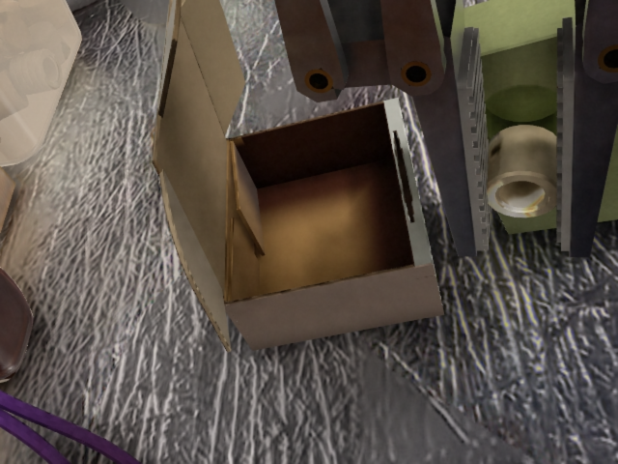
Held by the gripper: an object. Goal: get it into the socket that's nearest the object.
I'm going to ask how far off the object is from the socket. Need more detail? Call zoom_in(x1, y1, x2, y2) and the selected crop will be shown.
zoom_in(418, 80, 618, 280)
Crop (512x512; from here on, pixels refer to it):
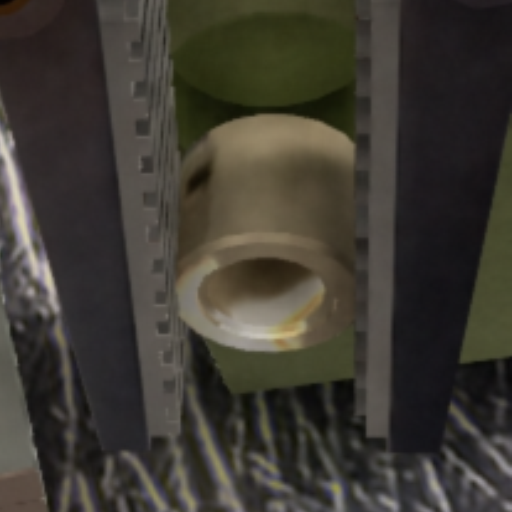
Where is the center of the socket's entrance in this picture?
[270, 95]
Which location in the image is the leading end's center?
[272, 172]
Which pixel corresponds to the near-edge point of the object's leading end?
[273, 108]
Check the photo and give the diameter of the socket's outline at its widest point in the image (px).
235
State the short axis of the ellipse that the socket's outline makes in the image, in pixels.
160
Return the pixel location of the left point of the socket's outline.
[154, 99]
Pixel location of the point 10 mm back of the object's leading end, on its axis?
[268, 248]
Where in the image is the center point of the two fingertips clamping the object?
[267, 343]
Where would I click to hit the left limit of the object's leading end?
[176, 172]
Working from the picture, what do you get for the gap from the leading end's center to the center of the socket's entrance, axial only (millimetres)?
5.5
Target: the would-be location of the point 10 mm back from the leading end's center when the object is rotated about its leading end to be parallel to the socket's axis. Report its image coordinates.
[270, 246]
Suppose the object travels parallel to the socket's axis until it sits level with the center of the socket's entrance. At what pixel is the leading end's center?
[272, 133]
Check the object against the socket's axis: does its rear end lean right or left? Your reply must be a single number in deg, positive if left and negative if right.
+1
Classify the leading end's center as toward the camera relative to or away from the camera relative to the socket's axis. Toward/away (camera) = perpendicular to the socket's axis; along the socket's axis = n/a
away
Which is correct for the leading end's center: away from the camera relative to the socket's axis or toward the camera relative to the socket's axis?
away
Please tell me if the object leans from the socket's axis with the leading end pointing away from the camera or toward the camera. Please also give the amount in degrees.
1° toward
